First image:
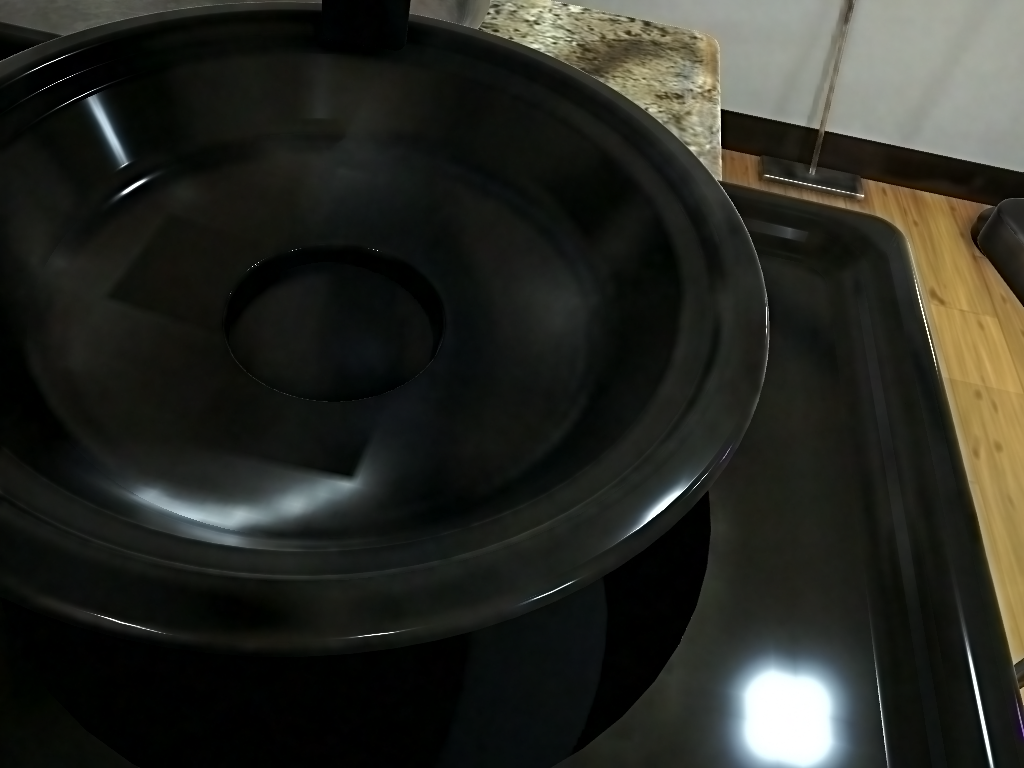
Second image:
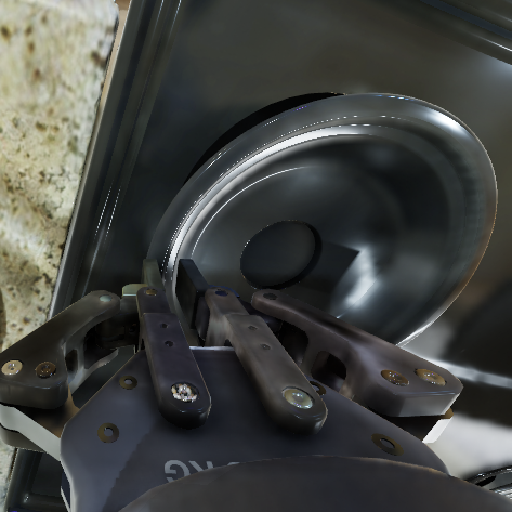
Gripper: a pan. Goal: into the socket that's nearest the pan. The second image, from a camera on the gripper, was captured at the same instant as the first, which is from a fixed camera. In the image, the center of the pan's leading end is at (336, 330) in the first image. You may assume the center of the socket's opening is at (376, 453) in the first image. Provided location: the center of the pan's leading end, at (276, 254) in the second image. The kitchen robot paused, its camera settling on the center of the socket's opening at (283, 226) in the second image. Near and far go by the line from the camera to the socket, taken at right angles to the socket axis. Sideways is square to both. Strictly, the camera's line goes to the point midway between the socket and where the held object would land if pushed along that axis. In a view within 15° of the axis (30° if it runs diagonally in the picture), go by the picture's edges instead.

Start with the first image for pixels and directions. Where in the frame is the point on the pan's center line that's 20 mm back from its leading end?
(336, 264)
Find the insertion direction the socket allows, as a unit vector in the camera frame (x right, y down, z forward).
[-0.13, 0.68, 0.72]
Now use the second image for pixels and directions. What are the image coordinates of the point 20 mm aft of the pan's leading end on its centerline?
(294, 268)
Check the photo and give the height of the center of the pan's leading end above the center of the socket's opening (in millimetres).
26
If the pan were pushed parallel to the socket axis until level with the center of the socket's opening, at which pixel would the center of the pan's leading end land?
(258, 239)
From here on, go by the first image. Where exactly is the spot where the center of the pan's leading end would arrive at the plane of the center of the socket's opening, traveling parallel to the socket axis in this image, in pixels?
(338, 404)
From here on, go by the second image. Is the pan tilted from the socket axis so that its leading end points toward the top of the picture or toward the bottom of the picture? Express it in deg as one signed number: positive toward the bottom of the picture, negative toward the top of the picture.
+1.3
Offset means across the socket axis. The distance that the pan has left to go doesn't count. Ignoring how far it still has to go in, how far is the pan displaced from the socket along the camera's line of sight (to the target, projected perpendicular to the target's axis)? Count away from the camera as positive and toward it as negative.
-8 mm
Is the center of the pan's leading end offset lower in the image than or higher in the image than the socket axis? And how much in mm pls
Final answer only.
17 mm lower
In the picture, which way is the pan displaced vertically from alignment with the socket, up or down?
Down
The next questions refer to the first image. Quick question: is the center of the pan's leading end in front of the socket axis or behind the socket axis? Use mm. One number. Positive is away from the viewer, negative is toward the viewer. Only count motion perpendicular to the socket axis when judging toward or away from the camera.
+16
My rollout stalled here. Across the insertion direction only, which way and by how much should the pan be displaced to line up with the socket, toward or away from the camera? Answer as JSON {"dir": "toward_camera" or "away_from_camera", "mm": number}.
{"dir": "toward_camera", "mm": 16}
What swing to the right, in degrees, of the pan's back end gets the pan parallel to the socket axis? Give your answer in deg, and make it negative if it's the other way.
-0.7
